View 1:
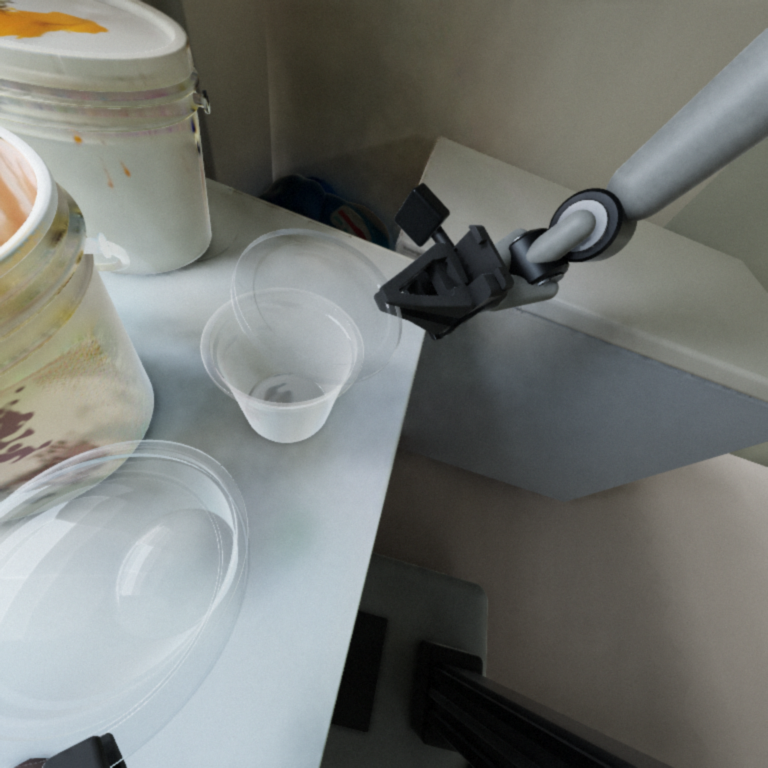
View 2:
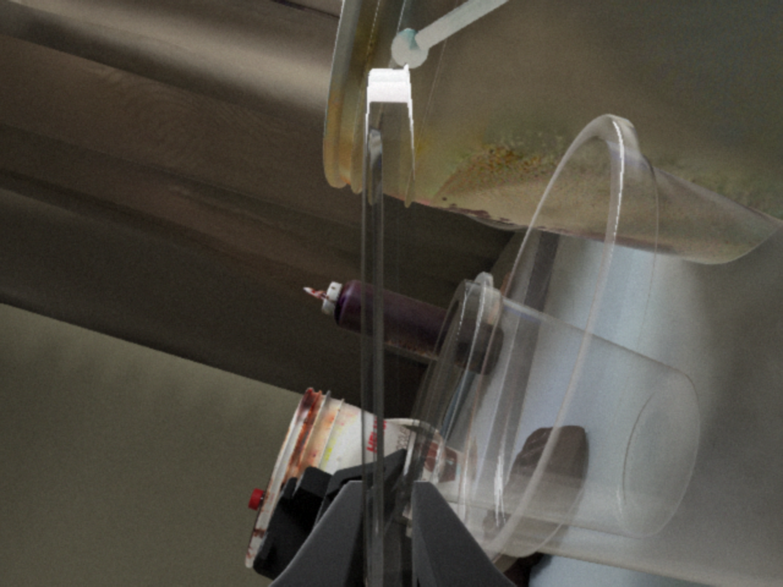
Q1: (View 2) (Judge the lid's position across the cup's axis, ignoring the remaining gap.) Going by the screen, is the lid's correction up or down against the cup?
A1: The correction is up on the screen.
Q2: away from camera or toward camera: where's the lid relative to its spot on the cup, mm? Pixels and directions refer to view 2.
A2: toward camera, 26 mm
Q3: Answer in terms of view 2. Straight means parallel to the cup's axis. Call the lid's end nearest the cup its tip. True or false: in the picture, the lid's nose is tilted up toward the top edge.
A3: True
